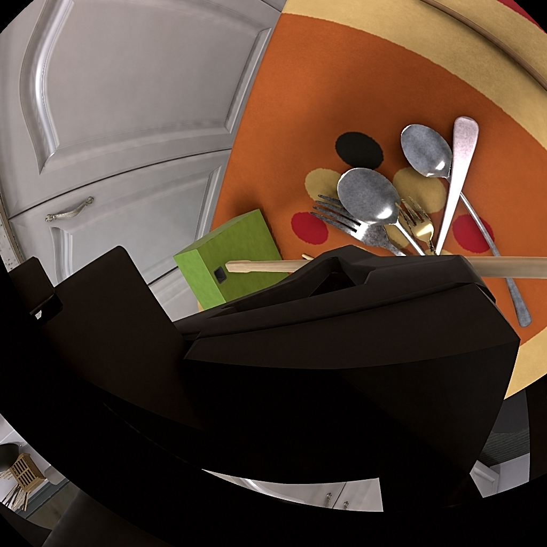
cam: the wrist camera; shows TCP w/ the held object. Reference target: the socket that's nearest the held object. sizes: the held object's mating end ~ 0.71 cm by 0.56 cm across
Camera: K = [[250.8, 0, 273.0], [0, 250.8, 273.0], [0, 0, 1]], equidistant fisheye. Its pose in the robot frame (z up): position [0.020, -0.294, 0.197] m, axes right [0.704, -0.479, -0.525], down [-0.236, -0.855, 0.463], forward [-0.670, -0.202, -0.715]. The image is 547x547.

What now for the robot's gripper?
Swing the held object's tail end 5° toward the top of the picture and 15° further from the camera, pivoting on its leading end. Shift the held object 5.4 mm toward the bottom of the picture and 1.3 mm further from the camera. Then push it straight in.
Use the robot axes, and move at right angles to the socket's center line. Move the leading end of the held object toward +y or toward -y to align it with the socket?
-y
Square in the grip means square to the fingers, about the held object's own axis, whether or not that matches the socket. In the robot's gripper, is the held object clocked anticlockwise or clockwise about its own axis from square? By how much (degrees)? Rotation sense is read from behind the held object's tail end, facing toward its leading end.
Hard to tell from this view: probably between 17° clockwise and 16° anticlockwise. A closer look or another angle would help.
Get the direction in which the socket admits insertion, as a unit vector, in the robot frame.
[-0.99, 0.16, 0.00]
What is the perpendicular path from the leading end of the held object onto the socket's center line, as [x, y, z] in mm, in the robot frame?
[-0.9, -5.5, 0.6]
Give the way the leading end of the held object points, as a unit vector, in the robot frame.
[-0.95, 0.14, -0.28]
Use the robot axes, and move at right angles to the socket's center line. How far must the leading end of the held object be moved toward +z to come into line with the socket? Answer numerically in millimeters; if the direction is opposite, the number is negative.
0.6
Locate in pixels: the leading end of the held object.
(229, 266)
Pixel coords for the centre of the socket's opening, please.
(220, 275)
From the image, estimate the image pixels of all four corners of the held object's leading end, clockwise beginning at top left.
(224, 264), (229, 260), (234, 268), (228, 272)
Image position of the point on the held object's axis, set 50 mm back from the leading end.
(268, 266)
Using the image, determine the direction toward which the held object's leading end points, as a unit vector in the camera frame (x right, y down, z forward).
[-0.59, -0.02, 0.81]
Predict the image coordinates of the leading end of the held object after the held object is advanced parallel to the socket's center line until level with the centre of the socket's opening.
(217, 268)
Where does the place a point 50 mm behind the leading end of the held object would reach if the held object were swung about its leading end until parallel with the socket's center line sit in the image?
(283, 256)
